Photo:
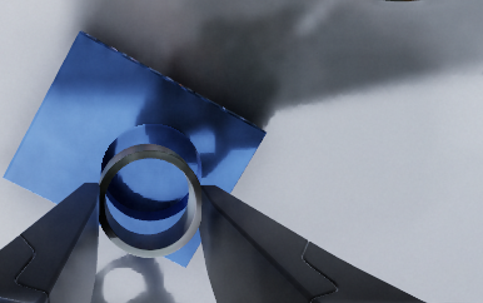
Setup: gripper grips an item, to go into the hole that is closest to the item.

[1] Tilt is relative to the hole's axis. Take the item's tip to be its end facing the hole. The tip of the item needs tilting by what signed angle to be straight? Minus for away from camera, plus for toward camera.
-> +8°

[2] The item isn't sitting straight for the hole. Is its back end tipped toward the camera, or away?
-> Toward

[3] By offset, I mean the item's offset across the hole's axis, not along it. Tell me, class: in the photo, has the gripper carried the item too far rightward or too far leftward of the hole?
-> It has carried it too far leftward.

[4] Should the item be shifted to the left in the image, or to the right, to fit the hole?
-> It should be shifted to the right.

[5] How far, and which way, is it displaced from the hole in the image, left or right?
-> 2.7 mm left
